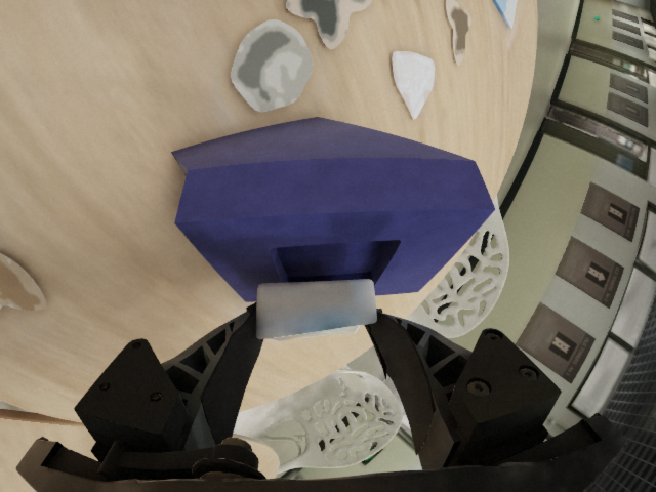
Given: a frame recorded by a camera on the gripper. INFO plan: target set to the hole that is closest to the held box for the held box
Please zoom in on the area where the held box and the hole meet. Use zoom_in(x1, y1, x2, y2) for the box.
zoom_in(190, 200, 440, 450)
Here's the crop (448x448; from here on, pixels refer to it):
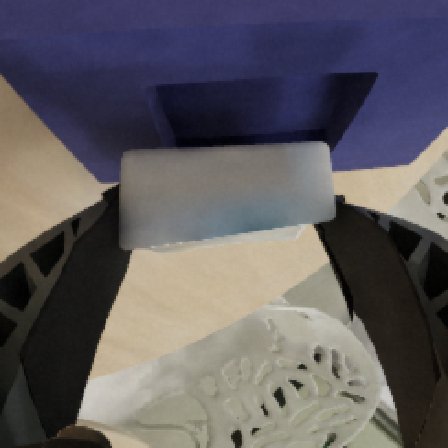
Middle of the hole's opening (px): x=256, y=130
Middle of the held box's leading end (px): x=226, y=171
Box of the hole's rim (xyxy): [137, 71, 380, 169]
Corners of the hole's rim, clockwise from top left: x=137, y=83, x=380, y=71, x=332, y=160, x=173, y=169
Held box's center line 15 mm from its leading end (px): x=228, y=222
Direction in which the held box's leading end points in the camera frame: [-0.04, -0.92, 0.38]
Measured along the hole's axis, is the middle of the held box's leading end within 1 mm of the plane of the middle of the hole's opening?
No
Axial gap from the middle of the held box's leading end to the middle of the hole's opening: 7.4 mm
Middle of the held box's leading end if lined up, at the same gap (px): x=258, y=156
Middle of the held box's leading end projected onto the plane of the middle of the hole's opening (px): x=225, y=148
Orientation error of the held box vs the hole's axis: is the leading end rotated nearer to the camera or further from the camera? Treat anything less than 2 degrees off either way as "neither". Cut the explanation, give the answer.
Nearer
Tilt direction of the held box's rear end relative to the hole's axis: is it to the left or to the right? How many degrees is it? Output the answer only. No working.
Left, 1 degree
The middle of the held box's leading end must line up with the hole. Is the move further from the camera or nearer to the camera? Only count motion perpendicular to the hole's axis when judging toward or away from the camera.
Nearer
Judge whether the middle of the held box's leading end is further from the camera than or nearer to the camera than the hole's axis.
Further
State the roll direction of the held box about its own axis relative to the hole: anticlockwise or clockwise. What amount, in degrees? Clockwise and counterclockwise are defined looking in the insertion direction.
0 degrees
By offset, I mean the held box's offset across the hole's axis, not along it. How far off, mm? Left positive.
9.3 mm
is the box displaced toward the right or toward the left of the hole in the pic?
toward the left
